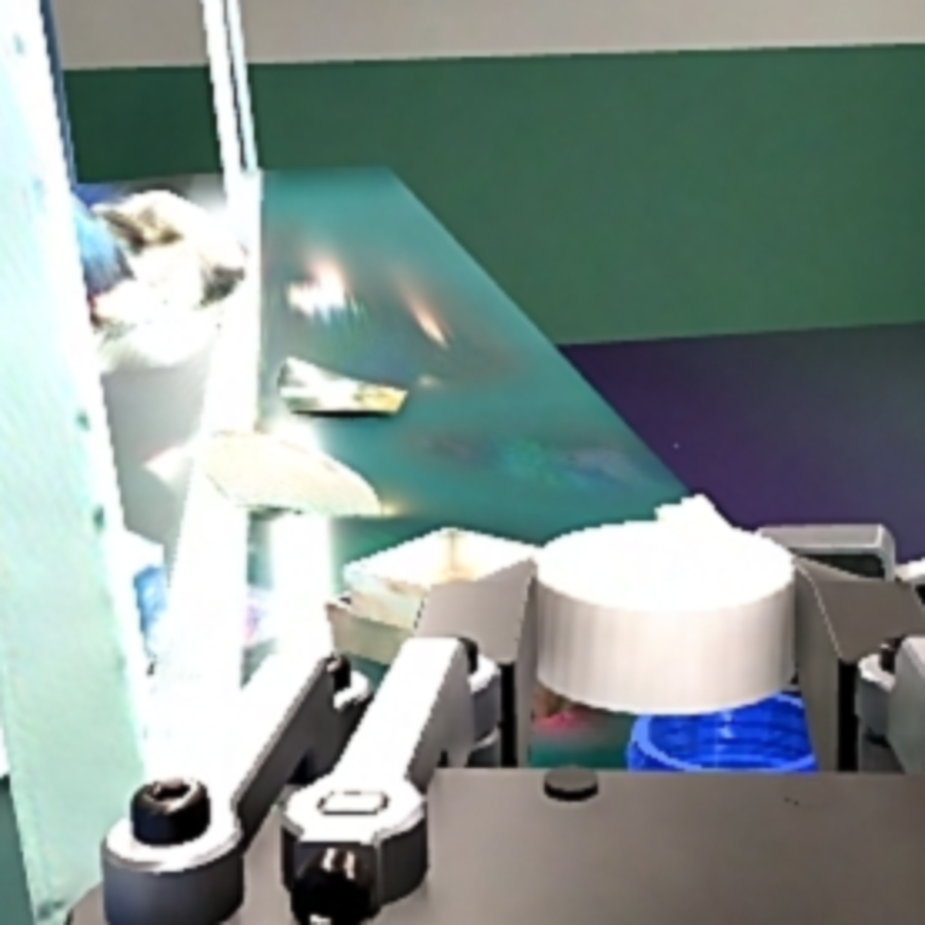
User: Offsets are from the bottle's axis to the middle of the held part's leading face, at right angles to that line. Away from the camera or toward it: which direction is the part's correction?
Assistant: Away from the camera.
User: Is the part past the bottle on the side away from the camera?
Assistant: No
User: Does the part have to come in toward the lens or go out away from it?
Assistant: out
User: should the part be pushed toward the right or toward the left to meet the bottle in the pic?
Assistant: toward the right
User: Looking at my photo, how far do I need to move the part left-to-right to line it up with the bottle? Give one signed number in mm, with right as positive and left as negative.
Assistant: +10 mm
